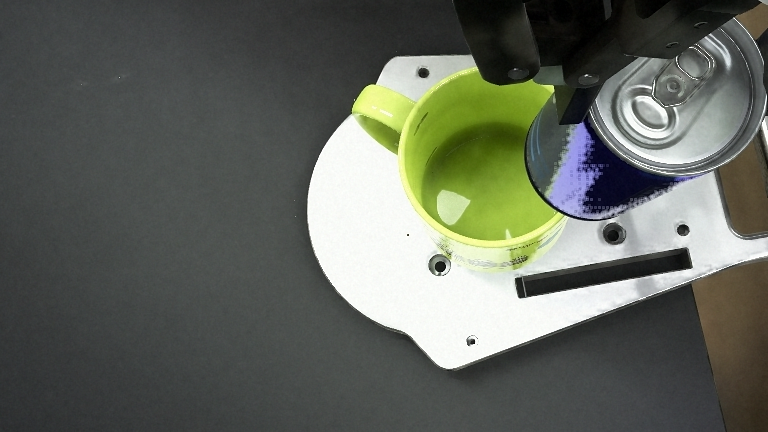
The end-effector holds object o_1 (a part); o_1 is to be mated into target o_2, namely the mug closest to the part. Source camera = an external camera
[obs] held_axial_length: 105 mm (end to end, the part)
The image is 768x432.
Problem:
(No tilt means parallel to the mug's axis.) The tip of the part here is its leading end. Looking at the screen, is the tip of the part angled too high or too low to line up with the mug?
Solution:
Too high
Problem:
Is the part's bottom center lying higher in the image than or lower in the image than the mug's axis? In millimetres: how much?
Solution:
lower, 15.6 mm
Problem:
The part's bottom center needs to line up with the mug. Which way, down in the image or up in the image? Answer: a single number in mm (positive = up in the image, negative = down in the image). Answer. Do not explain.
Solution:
15.6
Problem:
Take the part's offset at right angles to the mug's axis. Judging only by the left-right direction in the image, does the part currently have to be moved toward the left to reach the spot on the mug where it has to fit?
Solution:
Yes
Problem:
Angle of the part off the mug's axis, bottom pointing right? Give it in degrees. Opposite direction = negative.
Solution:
-7
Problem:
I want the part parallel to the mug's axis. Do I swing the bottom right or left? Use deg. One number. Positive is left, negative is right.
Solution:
-7
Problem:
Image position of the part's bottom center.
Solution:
(590, 155)
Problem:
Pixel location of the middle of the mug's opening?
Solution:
(491, 154)
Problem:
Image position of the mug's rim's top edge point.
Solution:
(489, 69)
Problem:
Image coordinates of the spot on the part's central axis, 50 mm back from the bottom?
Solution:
(624, 127)
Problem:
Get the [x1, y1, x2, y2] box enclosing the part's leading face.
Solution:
[523, 90, 656, 221]
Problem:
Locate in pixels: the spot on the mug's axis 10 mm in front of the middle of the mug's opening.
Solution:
(491, 148)
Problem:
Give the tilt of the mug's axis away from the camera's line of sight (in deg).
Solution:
15°
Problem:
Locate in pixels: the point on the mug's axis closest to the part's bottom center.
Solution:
(490, 120)
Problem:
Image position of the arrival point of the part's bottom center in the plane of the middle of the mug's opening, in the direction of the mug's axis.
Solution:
(578, 185)
